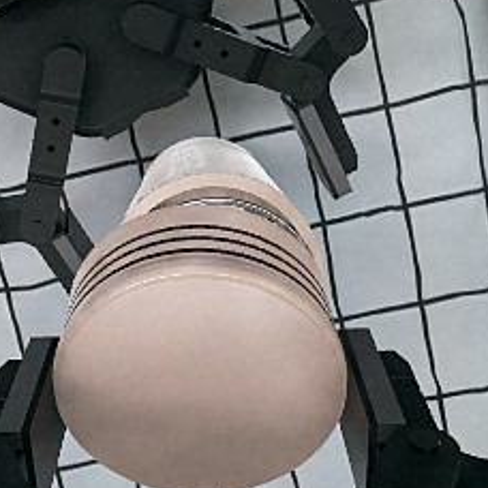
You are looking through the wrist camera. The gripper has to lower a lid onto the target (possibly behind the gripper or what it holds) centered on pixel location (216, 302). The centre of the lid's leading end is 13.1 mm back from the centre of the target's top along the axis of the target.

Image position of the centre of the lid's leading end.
(198, 318)
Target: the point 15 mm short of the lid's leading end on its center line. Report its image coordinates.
(198, 358)
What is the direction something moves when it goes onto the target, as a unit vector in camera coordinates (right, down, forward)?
[0.04, -0.17, 0.98]
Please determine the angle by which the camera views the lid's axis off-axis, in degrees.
37
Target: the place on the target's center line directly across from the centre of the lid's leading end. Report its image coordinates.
(217, 317)
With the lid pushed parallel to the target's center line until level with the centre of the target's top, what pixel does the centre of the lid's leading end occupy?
(198, 303)
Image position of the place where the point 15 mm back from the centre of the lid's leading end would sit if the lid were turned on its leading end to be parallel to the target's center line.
(199, 338)
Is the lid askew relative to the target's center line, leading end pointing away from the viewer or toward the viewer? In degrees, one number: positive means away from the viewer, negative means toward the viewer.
-19
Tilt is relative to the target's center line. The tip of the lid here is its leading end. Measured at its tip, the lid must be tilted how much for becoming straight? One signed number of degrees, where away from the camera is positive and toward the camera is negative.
+19°
